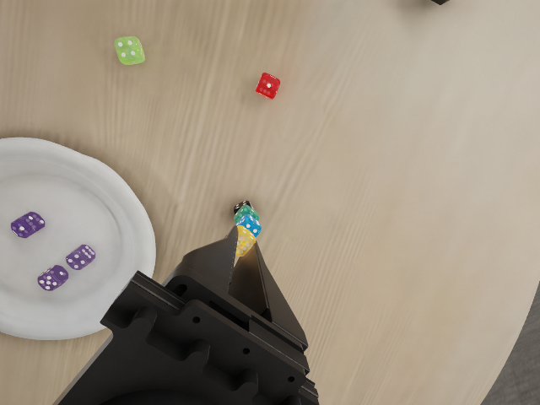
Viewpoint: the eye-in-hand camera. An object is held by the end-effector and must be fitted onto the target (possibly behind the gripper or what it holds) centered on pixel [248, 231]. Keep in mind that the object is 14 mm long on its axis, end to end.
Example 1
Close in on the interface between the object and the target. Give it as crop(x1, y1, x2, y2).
crop(190, 190, 290, 290)
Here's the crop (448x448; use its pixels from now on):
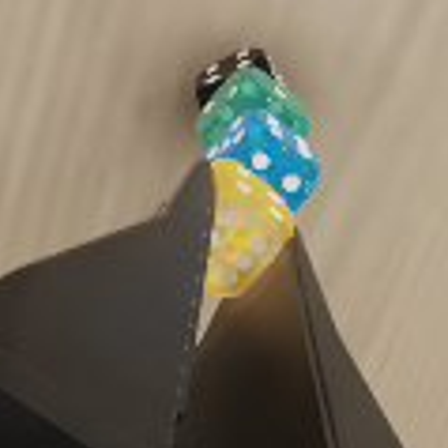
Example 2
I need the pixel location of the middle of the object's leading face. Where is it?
(226, 208)
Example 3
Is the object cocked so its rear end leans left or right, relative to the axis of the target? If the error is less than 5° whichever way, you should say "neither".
neither
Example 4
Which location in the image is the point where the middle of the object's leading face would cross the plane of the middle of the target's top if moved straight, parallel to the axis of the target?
(224, 188)
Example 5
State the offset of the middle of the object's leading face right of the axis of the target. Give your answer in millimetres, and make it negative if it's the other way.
-6
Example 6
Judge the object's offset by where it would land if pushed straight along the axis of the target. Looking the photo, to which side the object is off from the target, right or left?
Left
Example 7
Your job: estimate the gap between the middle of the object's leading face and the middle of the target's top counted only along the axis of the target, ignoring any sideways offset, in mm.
8
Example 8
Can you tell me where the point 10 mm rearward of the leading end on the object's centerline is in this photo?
(226, 236)
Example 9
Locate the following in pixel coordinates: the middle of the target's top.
(263, 186)
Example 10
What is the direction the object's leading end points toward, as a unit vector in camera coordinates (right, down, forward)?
[-0.09, -0.27, 0.96]
